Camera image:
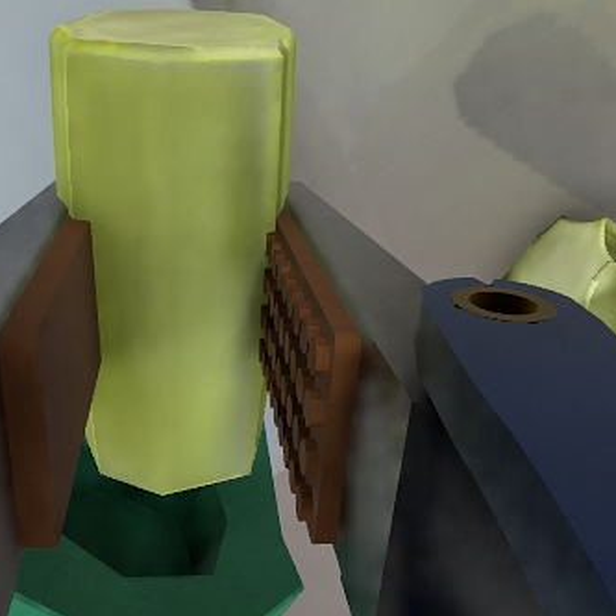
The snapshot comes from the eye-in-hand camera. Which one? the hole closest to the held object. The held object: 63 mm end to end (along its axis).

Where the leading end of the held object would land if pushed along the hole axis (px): (145, 490)
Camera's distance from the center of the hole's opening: 12.3 cm
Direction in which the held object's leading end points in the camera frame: [-0.03, 0.82, 0.57]
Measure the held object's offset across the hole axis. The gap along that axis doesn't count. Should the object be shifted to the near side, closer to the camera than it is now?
Yes
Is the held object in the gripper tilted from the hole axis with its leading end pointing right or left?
Right
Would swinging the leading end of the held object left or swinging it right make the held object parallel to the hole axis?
Left
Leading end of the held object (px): (176, 435)
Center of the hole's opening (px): (142, 502)
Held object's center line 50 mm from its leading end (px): (180, 139)
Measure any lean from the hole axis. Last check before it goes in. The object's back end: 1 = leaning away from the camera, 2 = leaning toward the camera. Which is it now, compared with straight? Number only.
2
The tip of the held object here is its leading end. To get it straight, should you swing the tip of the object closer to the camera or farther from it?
closer
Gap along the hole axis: 14.0 mm
